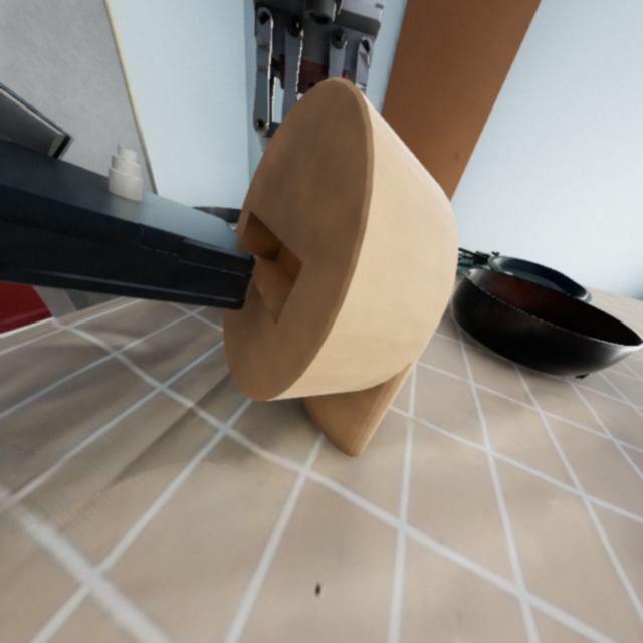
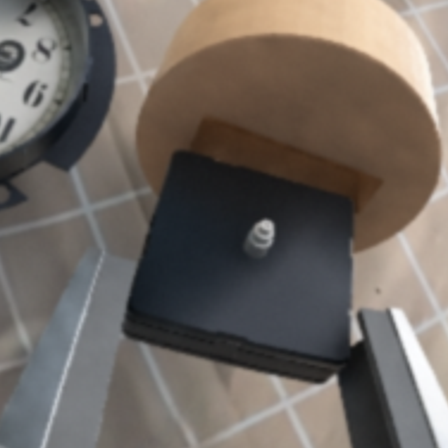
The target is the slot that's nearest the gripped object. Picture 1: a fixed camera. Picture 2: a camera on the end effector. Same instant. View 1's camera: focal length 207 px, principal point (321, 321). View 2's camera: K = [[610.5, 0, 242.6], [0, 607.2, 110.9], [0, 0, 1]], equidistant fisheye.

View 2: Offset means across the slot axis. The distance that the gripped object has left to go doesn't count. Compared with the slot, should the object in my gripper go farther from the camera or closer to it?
It should go closer to the camera.
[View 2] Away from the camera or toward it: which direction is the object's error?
Away from the camera.
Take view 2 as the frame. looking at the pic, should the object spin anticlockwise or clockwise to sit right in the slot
clockwise
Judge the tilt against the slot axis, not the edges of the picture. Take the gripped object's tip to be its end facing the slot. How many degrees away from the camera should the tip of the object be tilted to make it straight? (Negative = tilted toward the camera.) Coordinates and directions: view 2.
1.8°
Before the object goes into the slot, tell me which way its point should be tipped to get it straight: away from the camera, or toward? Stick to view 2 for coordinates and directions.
Away
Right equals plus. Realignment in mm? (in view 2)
6.9 mm
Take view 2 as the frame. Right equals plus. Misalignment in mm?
-6.9 mm
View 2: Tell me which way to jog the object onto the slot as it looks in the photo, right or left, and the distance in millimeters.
Right, 6.9 millimeters
